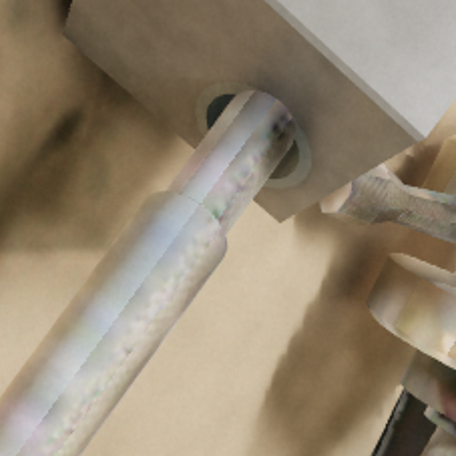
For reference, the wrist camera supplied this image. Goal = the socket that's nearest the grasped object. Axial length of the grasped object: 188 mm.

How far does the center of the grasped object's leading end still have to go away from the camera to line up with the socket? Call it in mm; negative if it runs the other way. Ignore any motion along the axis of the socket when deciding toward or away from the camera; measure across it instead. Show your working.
Leading end at [262, 121], socket at [251, 138]
Gap along the axis ≈ 0.8 mm
Pushed straight in, it lands at [265, 116]
Its miss has a component of 26.1 px towards the camera
Scale that way ≈ 3.76 px/mm
Offset = 26.1 / 3.76 = 6.9 mm
Final answer: 6.9
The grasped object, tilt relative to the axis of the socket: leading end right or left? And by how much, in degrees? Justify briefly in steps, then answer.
Leading end at [262, 121]
30 mm back along its center line: [119, 320]
If it were straight, that would be at [115, 318]
The difference has a component of 4.2 px right
At about 8.25 px/mm, that's 4.2 / 8.25 = 0.5 mm
Its back end leans asin(0.5 / 30) = 1° that way, so its leading end points left
Final answer: 1° left
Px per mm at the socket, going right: 7.7
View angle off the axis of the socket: 65°
